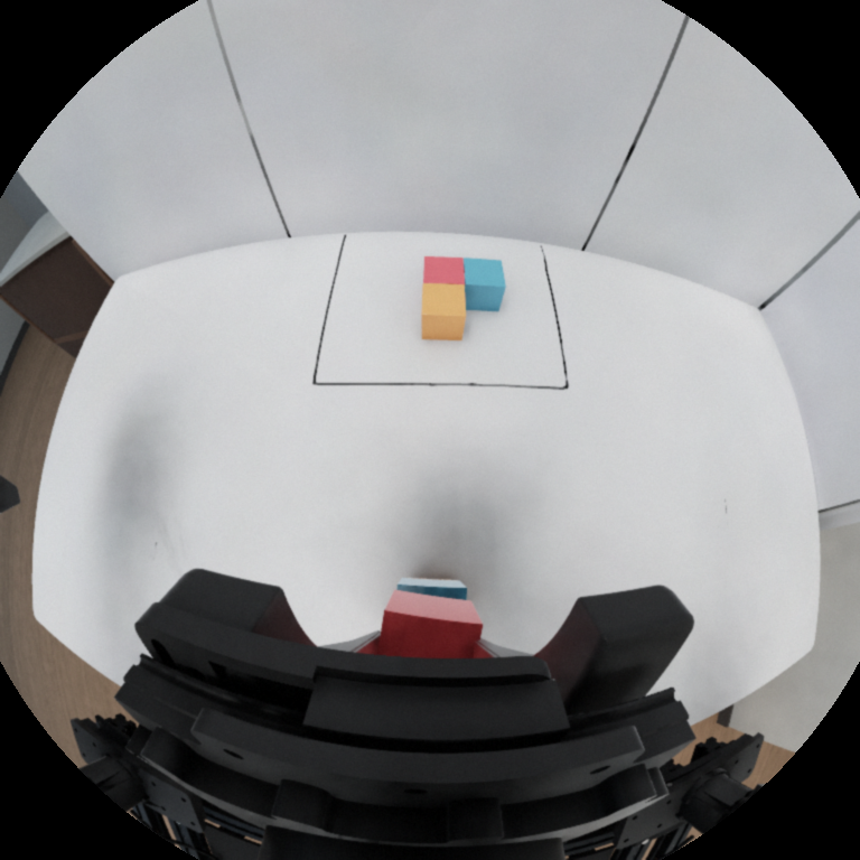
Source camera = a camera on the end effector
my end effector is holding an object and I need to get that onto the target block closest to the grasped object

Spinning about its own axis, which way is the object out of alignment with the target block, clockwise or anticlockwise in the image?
It's out clockwise.

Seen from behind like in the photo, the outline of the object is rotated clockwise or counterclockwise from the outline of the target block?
clockwise

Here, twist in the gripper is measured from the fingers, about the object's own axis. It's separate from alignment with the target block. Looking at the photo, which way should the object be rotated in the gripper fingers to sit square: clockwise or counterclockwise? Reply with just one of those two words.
counterclockwise

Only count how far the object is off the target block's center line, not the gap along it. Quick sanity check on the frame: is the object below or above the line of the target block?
Below

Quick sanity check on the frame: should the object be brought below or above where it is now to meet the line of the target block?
Above

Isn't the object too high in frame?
No

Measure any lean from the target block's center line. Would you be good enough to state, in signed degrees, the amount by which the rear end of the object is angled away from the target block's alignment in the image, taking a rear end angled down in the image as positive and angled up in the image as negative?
+4.9°

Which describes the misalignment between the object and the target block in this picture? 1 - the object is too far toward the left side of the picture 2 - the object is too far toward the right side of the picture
1

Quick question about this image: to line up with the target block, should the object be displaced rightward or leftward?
It should be displaced rightward.

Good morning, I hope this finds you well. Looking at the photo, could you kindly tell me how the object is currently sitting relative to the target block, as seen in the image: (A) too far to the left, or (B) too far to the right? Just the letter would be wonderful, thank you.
A
